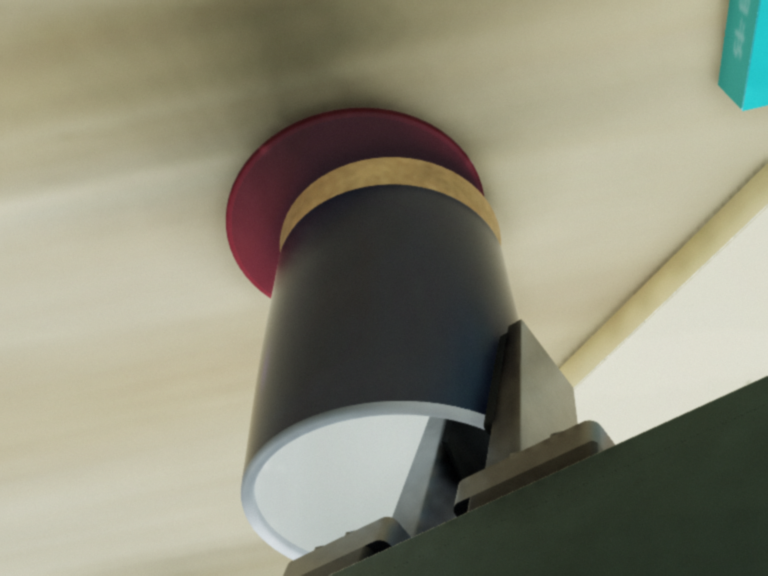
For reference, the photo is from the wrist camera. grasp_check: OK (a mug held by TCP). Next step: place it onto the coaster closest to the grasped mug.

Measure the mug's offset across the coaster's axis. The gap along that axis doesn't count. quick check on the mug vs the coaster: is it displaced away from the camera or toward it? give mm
away from the camera, 8 mm
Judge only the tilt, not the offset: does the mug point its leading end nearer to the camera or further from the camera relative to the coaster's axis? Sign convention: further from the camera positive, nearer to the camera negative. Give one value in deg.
1
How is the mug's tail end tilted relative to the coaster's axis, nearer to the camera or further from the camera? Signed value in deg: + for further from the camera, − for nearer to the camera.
-1
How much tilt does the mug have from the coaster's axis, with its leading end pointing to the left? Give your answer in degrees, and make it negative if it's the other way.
-6
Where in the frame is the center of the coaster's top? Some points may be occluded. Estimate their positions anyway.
[357, 228]
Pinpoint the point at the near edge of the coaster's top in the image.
[336, 112]
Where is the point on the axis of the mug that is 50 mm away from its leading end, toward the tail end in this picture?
[393, 355]
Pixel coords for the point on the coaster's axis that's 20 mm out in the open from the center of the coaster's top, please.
[363, 265]
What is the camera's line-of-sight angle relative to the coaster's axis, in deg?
38°
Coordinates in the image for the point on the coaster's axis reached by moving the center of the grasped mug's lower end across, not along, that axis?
[359, 238]
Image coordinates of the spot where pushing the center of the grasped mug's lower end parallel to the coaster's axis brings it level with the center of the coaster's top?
[388, 240]
